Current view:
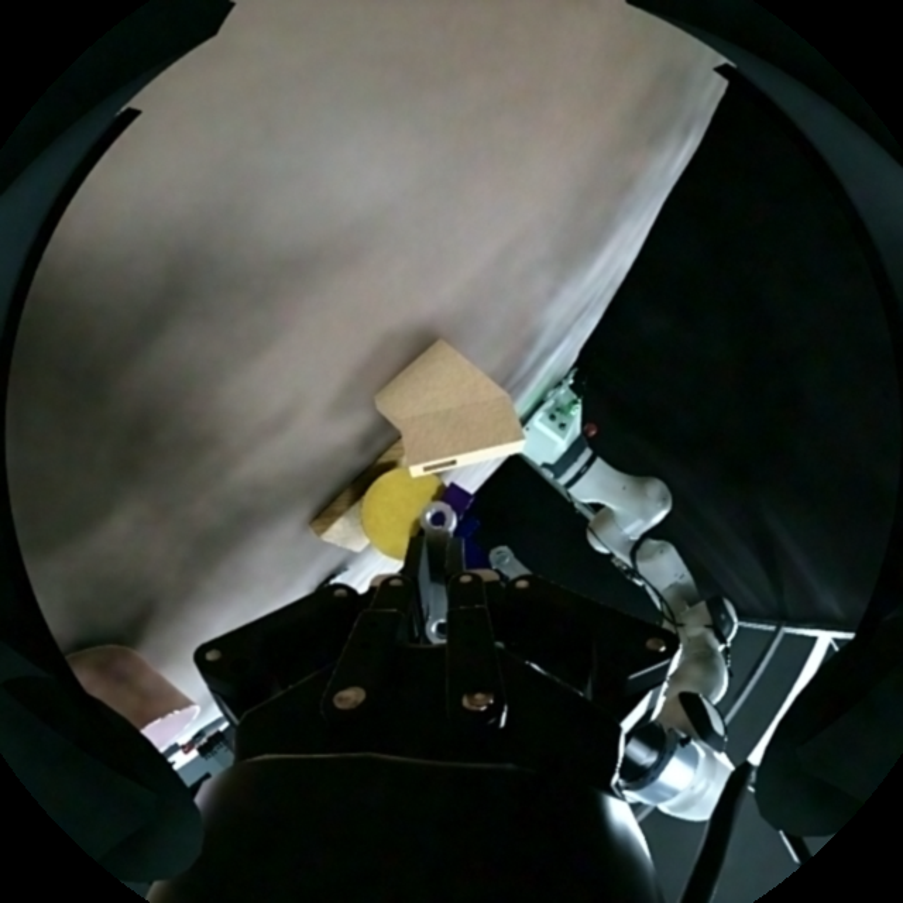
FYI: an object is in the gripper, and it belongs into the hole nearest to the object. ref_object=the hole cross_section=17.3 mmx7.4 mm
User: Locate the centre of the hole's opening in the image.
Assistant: [439, 465]
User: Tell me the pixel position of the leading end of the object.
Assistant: [437, 501]
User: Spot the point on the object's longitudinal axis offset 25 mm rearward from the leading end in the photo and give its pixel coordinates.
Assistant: [439, 555]
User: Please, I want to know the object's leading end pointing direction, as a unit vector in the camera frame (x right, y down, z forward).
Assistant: [-0.05, -0.96, 0.26]
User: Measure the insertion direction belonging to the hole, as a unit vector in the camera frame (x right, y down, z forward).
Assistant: [-0.24, -0.88, 0.41]
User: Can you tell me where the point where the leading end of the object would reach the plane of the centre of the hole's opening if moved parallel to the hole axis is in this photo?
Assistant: [427, 463]
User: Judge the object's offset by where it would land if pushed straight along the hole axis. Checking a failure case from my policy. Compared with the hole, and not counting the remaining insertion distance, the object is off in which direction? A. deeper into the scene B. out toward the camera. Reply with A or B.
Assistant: B
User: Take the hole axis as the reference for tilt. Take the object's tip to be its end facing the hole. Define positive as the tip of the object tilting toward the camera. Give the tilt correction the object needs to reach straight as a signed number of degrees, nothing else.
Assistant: -9.4
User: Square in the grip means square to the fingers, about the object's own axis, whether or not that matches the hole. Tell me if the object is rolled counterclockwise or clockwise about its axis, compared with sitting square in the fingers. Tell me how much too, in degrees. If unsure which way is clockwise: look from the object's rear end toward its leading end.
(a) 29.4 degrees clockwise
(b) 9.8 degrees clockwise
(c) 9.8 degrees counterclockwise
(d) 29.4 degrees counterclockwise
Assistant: c
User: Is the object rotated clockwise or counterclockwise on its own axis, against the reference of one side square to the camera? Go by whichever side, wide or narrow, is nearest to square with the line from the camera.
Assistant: counterclockwise
